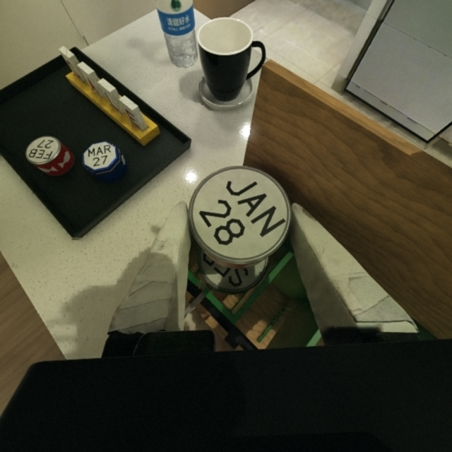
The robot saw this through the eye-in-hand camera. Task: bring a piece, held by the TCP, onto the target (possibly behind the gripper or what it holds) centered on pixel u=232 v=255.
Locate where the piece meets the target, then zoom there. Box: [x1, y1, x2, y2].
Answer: [160, 130, 350, 320]
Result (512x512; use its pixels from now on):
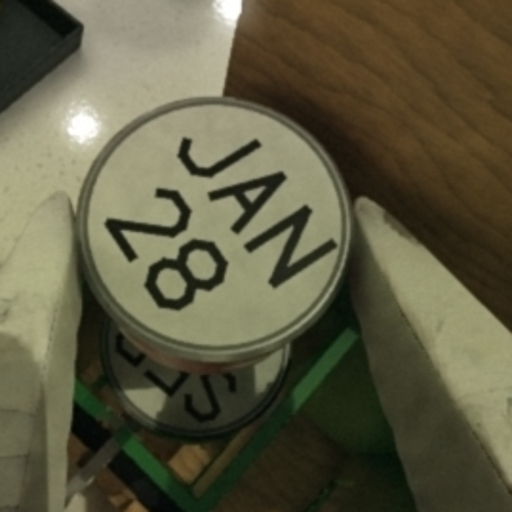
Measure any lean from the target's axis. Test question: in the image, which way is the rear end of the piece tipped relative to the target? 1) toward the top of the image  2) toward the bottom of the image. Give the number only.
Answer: 2
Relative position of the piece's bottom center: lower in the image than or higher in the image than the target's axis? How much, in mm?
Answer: higher, 14.2 mm
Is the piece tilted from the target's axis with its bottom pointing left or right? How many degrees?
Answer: 0°
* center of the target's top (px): (194, 338)
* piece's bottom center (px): (207, 265)
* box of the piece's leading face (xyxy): [100, 166, 315, 374]
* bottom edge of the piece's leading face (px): (209, 375)
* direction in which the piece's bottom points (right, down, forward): [0.01, 0.26, 0.97]
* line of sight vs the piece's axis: 15°
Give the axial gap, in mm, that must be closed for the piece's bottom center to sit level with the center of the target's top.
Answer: Can't tell exactly from nearly end-on: about 16 to 34 mm. A side view would settle it.
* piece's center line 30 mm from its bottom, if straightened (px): (213, 218)
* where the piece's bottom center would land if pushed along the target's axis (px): (204, 289)
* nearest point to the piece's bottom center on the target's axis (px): (196, 321)
